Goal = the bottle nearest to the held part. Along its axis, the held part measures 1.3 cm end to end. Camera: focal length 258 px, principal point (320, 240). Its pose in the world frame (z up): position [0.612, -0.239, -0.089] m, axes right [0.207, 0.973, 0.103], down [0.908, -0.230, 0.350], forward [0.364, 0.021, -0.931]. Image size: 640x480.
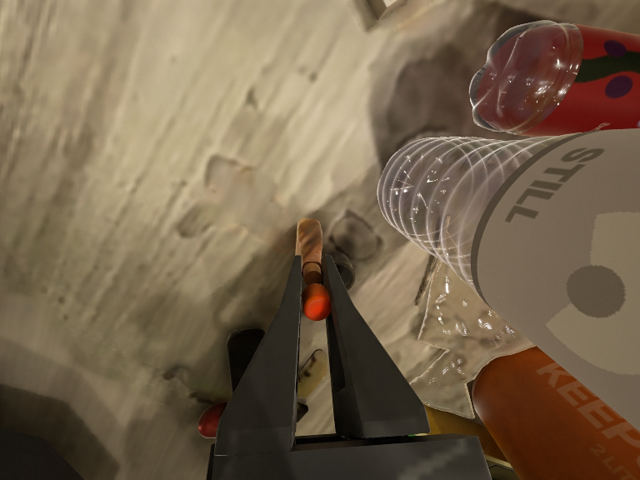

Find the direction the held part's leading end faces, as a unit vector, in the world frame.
[0.11, -0.03, -0.99]

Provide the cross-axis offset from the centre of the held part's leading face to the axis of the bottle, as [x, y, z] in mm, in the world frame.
[-1.7, 0.6, 0.0]

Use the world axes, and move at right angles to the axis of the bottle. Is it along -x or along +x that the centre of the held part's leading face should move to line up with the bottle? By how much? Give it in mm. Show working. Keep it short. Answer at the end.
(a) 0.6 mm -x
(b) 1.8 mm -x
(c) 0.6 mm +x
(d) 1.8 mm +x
Move right ≈ 0.4 mm, along [0.08, 1.00, 0.00]
Move farther from the camera ≈ -1.8 mm, along [1.00, -0.08, 0.00]
x: 0.4 × 0.08 + -1.8 × 1.0 = -1.8 mm
=> b

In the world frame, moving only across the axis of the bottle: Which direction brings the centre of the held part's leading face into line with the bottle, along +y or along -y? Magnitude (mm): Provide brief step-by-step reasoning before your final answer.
Move right ≈ 0.4 mm, along [0.08, 1.00, 0.00]
Move farther from the camera ≈ -1.8 mm, along [1.00, -0.08, 0.00]
y: 0.4 × 1.0 + -1.8 × -0.08 = 0.5 mm
=> 0.5 mm +y

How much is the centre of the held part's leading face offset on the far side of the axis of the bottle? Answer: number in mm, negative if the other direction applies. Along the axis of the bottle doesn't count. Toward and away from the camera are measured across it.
+1.8
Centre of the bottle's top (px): (313, 279)
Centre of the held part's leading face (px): (314, 295)
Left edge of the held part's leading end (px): (301, 297)
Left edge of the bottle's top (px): (304, 280)
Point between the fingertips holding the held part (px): (312, 260)
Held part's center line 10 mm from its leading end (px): (316, 305)
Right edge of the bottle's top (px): (322, 277)
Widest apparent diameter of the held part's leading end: 27 px
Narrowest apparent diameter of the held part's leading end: 25 px
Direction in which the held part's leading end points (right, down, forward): [-0.10, -0.24, 0.96]
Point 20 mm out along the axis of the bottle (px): (316, 301)
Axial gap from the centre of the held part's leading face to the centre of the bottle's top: 12.1 mm
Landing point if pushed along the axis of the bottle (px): (312, 282)
